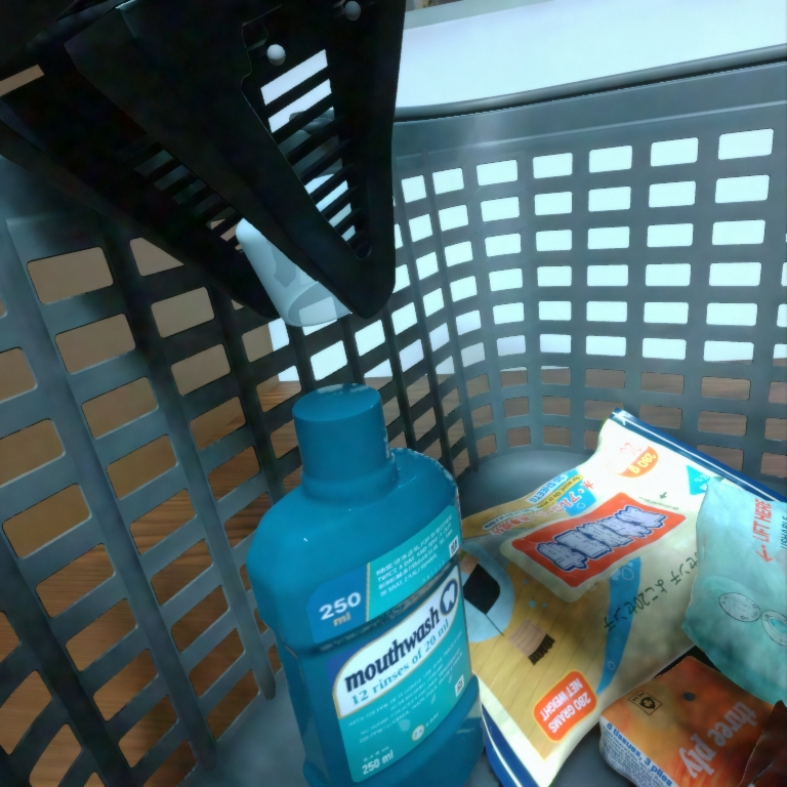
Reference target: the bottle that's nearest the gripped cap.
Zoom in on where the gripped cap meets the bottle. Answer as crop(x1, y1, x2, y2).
crop(260, 210, 480, 430)
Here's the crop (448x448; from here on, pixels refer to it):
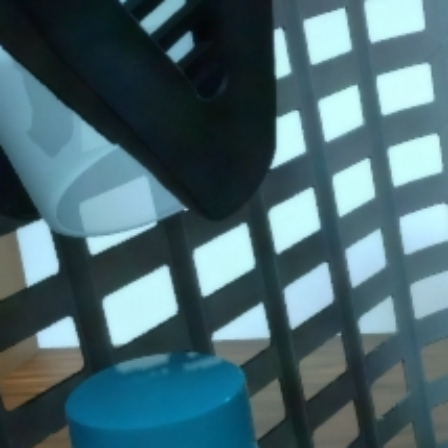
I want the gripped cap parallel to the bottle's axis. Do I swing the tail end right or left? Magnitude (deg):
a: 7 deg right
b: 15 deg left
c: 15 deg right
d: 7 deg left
c
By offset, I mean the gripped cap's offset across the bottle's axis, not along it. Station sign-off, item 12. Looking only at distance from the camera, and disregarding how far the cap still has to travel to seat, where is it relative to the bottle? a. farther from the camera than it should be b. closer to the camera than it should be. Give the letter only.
a
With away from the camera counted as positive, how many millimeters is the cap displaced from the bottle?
1.8 mm
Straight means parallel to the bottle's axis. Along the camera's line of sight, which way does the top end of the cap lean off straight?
Toward the camera
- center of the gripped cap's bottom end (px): (157, 169)
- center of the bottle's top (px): (154, 383)
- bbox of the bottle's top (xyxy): [63, 349, 244, 423]
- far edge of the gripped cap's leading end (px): (143, 129)
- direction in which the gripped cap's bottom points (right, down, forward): [0.36, 0.77, 0.53]
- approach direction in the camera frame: [0.13, 0.92, 0.37]
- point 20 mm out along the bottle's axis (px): (128, 248)
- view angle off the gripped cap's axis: 69 deg
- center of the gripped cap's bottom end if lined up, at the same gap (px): (116, 179)
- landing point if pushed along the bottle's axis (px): (191, 372)
